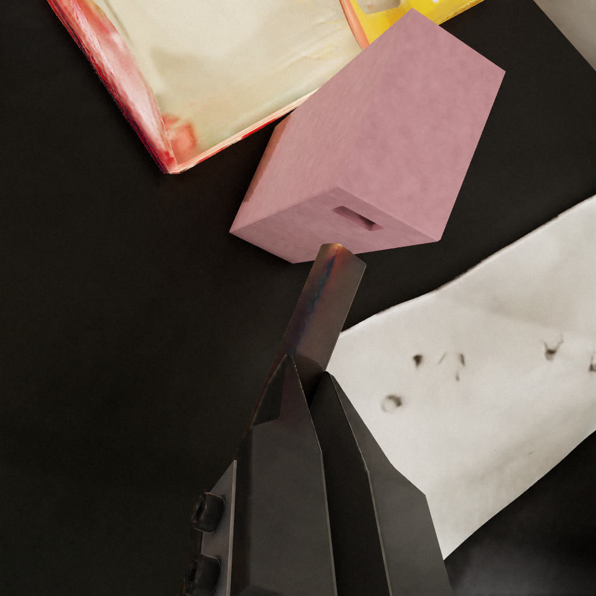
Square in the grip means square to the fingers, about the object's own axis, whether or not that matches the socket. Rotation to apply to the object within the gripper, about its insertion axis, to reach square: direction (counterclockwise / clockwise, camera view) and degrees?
counterclockwise, 18°

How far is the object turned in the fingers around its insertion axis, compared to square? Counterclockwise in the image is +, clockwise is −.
-18°

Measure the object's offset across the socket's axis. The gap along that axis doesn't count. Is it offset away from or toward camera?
Away

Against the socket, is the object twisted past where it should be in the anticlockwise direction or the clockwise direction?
clockwise

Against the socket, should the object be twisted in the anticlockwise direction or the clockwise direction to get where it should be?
anticlockwise

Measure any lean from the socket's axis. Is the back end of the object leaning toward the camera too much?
Yes

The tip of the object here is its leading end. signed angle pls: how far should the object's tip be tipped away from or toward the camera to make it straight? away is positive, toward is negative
-7°
